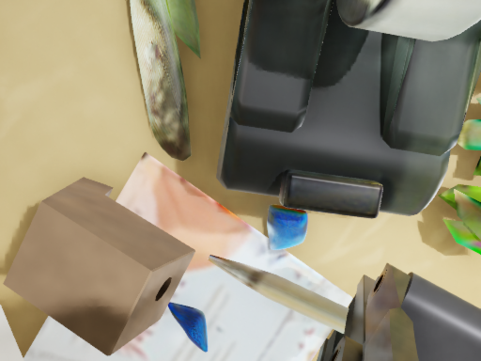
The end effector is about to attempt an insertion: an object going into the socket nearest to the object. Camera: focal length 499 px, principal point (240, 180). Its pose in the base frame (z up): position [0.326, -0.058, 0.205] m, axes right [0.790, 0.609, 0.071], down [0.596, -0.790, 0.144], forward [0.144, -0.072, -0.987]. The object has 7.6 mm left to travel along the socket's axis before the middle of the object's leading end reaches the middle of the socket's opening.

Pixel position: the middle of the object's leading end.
(208, 257)
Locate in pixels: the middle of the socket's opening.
(163, 289)
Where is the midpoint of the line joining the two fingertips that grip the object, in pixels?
(371, 333)
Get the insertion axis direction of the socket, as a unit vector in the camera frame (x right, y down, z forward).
[-0.85, -0.48, 0.21]
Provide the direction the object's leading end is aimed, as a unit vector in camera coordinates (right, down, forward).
[-0.90, -0.43, -0.02]
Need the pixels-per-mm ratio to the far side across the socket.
0.7
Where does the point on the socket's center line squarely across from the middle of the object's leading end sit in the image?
(182, 301)
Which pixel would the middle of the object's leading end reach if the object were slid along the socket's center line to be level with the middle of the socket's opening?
(189, 245)
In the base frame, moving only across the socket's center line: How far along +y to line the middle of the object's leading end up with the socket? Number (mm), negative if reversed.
-16.2
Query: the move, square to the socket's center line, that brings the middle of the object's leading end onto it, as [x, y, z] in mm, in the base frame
[1.6, -16.2, 3.1]
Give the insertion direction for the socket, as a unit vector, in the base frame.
[-0.93, -0.16, -0.33]
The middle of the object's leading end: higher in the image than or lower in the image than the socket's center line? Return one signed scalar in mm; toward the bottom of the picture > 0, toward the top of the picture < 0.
-16.4
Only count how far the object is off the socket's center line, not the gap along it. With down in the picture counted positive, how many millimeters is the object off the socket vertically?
-16.4 mm
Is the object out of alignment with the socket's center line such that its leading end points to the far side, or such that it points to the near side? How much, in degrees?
Near side, 12 degrees
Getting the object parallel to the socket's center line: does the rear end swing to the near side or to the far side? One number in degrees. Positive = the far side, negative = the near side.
-12
